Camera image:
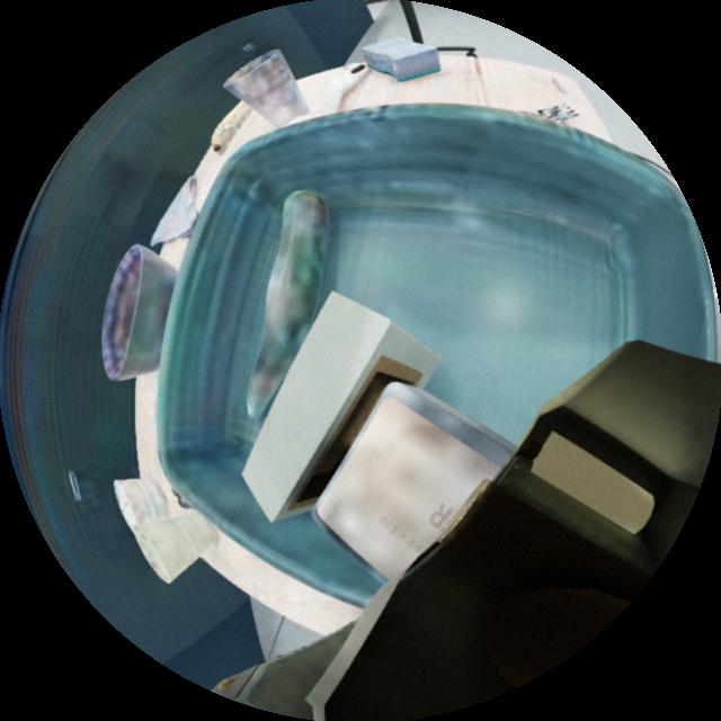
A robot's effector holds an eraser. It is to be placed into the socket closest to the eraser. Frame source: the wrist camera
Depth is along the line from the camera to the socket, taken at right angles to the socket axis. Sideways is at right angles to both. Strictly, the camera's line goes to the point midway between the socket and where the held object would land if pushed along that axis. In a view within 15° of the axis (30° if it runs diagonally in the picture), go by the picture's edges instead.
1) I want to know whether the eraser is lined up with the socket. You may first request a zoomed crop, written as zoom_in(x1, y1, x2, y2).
zoom_in(180, 300, 530, 650)
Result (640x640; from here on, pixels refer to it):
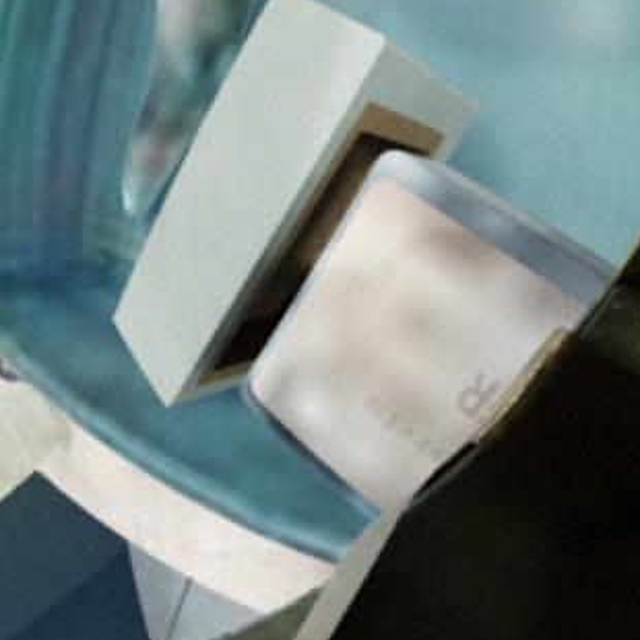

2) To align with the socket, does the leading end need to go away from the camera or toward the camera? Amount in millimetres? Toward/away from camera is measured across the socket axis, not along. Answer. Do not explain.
away, 6.9 mm

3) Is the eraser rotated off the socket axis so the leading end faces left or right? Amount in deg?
left, 4°

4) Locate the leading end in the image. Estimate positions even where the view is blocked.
(340, 277)

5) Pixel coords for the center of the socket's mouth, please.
(324, 264)

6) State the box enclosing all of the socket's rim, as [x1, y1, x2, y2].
[210, 130, 431, 372]

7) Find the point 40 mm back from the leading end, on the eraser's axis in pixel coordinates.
(492, 393)

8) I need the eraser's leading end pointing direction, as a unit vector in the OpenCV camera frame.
[-0.71, -0.44, 0.55]

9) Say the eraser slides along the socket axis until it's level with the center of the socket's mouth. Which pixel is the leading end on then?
(316, 255)

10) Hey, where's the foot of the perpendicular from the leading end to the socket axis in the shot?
(346, 286)

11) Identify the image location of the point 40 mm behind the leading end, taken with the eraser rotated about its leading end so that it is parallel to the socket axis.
(484, 403)
